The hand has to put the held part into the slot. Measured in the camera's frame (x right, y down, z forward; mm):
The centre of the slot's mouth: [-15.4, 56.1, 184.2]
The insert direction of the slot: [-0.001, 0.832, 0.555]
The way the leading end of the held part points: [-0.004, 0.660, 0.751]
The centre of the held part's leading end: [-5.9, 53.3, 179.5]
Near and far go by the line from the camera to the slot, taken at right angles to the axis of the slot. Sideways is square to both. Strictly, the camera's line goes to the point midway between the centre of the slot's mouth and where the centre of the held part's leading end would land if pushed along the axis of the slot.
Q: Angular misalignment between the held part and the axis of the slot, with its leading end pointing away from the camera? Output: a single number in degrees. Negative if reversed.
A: +15
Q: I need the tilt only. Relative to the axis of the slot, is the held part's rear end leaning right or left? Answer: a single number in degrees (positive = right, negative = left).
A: -1
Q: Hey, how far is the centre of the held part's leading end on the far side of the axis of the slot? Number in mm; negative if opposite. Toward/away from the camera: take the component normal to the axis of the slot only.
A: -3.2
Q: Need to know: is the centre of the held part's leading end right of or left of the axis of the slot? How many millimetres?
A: Right, 9.2 mm
